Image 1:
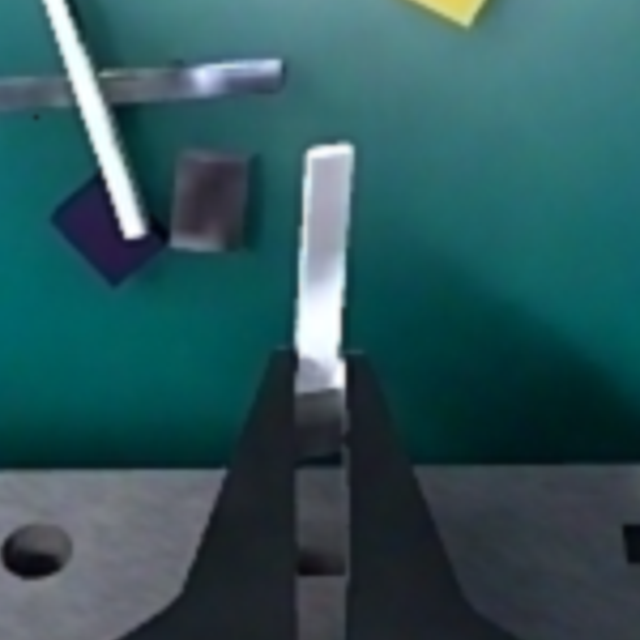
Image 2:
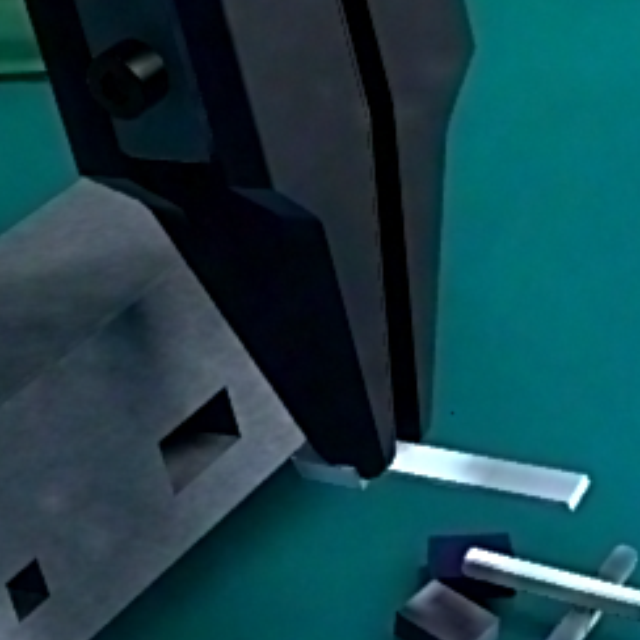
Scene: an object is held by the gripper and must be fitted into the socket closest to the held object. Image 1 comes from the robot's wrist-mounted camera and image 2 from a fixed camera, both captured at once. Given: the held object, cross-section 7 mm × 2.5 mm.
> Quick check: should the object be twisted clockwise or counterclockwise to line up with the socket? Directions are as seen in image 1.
clockwise
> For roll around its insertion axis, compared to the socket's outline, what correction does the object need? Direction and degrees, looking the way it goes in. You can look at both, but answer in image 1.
Clockwise 16°
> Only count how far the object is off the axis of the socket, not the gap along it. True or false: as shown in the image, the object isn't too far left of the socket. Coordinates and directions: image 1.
False
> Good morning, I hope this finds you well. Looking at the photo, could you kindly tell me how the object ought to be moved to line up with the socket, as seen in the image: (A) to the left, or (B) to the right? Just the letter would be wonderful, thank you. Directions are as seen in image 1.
B
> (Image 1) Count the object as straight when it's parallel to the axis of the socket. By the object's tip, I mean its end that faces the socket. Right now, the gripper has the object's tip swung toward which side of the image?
Left
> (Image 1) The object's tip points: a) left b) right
a
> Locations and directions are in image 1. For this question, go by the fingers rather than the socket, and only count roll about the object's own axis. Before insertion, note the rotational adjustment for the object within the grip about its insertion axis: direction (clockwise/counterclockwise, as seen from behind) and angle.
Clockwise, 16°
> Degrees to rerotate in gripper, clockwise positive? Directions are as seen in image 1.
+16°
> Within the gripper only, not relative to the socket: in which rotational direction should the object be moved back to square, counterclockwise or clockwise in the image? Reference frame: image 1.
Clockwise
